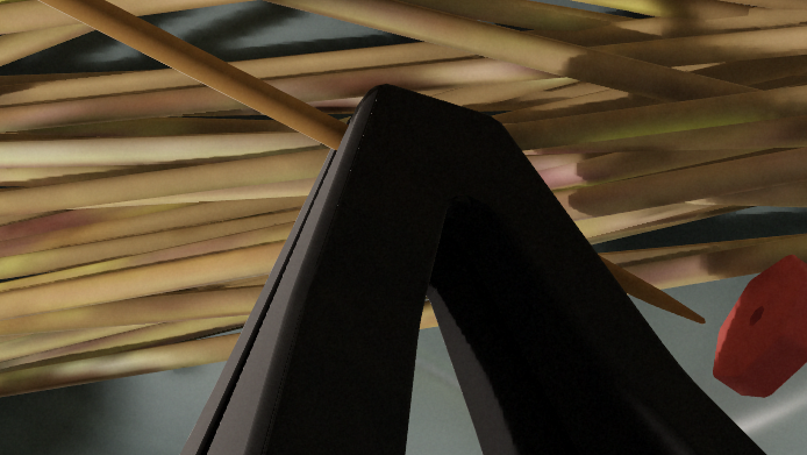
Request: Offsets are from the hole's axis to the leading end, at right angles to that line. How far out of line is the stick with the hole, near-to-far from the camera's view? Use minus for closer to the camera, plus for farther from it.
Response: +3 mm
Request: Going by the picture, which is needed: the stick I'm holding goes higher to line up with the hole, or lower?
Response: higher
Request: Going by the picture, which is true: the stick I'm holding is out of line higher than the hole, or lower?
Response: lower
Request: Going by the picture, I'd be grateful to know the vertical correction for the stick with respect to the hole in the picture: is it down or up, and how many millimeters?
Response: Up, 3 mm
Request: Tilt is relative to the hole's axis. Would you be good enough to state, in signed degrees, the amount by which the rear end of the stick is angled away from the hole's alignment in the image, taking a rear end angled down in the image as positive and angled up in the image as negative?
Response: +6.3°
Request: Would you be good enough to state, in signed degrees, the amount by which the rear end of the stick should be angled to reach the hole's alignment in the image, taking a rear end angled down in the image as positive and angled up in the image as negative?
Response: -6.3°
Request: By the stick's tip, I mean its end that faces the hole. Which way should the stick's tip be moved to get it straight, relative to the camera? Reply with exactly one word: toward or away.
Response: toward
